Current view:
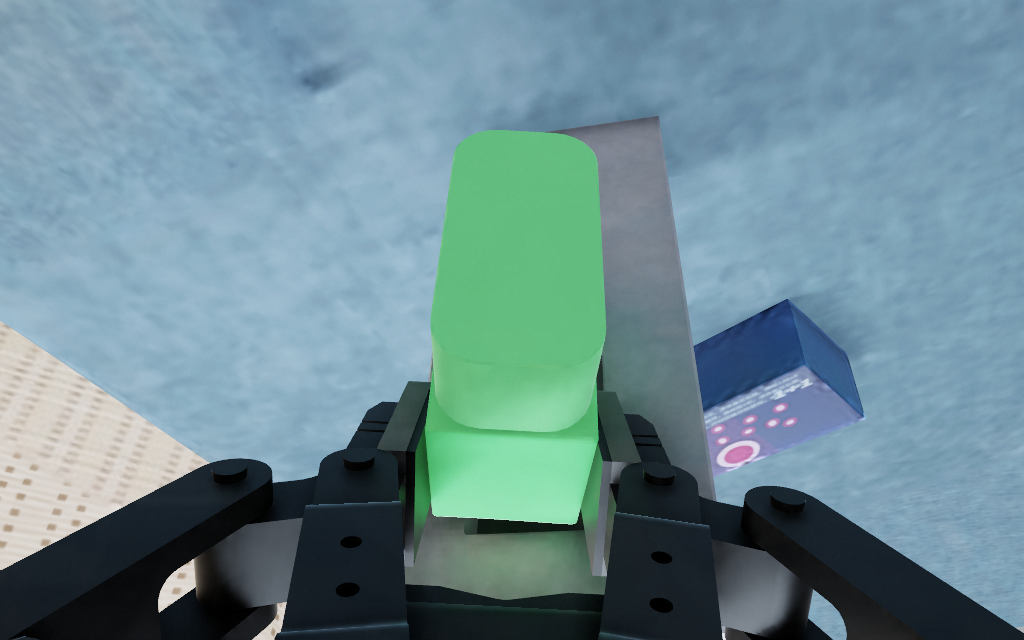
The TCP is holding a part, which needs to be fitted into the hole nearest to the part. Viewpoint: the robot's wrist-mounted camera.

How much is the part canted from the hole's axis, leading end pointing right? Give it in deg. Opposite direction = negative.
-13
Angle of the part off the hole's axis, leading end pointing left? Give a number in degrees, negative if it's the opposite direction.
13
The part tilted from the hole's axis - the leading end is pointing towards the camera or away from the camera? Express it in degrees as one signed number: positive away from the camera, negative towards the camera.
5
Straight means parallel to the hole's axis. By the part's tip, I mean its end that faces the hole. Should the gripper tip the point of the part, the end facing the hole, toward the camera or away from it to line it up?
Toward the camera
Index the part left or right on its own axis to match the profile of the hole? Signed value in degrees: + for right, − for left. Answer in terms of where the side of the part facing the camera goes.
0
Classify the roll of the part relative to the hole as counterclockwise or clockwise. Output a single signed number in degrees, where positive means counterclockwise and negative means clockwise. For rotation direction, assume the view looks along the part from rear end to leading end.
0
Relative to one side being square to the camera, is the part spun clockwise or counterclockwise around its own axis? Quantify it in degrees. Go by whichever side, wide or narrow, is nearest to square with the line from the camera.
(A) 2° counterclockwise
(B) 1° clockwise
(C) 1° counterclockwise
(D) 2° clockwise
A
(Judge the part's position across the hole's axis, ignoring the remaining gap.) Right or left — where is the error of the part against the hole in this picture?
Left
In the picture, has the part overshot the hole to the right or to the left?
It has overshot to the left.
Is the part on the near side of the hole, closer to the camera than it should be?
No
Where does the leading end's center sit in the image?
(511, 398)
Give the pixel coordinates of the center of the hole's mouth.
(538, 408)
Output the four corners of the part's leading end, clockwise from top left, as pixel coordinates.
(457, 296), (574, 303), (578, 526), (431, 518)
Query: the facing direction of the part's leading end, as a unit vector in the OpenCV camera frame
[-0.05, 0.63, 0.77]
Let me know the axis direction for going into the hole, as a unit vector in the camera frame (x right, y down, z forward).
[0.20, 0.64, 0.74]
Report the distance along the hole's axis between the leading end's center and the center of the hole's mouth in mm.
4.9 mm
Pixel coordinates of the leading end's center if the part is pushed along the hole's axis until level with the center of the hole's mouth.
(514, 409)
